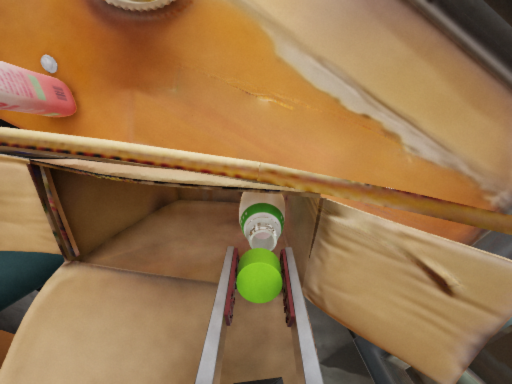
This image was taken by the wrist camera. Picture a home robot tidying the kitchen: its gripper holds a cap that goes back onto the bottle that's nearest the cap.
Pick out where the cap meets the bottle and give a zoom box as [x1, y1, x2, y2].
[210, 190, 310, 290]
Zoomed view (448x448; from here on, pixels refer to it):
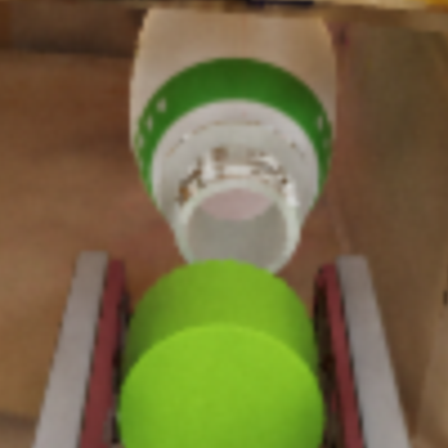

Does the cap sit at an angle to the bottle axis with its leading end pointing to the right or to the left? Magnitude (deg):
0 deg

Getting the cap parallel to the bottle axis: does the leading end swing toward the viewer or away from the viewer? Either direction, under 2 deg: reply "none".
toward

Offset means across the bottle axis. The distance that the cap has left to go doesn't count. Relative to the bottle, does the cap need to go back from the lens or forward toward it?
Forward toward the lens, 3.1 mm.

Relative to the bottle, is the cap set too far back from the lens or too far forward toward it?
Too far back from the lens, 3.1 mm.

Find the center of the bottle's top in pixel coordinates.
[237, 233]

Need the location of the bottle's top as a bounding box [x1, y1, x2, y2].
[176, 179, 298, 283]

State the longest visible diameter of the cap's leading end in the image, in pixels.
189 px

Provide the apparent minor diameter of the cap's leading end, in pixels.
170 px

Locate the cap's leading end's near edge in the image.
[218, 258]

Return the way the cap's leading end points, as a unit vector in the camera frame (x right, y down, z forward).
[0.02, -0.17, 0.99]

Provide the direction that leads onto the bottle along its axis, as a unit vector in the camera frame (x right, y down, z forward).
[0.02, -0.30, 0.96]

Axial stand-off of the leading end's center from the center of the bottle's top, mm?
26.4 mm

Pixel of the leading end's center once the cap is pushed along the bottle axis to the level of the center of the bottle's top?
[220, 246]

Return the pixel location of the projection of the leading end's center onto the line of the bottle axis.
[241, 330]
